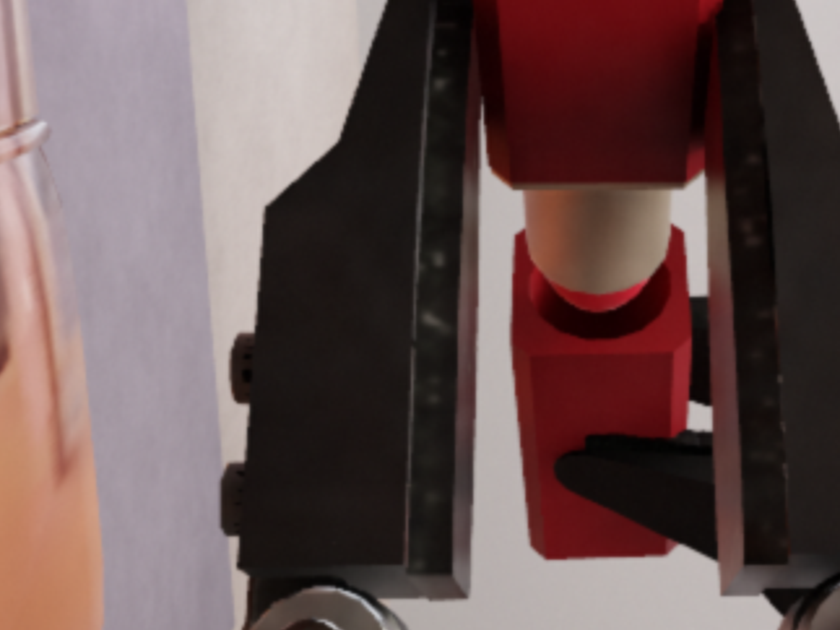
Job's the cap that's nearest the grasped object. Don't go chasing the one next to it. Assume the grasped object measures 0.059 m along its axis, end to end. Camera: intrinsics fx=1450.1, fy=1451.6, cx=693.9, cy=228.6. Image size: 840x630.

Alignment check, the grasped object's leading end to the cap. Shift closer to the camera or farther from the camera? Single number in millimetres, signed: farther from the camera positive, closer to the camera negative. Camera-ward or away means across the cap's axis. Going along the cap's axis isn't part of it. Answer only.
4
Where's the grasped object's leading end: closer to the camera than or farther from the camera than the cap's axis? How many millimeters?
4 mm closer
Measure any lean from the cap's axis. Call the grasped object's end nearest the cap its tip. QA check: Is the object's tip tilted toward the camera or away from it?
The tip is tilted 5° away from the camera.
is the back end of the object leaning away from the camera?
no
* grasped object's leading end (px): (598, 287)
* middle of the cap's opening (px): (600, 284)
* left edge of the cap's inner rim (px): (528, 286)
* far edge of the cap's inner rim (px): (599, 232)
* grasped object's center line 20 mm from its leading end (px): (598, 173)
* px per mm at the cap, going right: 8.5
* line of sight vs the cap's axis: 41°
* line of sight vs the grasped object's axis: 36°
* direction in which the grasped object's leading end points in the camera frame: [-0.05, 0.62, 0.79]
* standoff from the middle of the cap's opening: 4 mm
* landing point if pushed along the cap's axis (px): (598, 308)
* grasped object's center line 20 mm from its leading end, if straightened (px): (594, 160)
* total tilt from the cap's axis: 5°
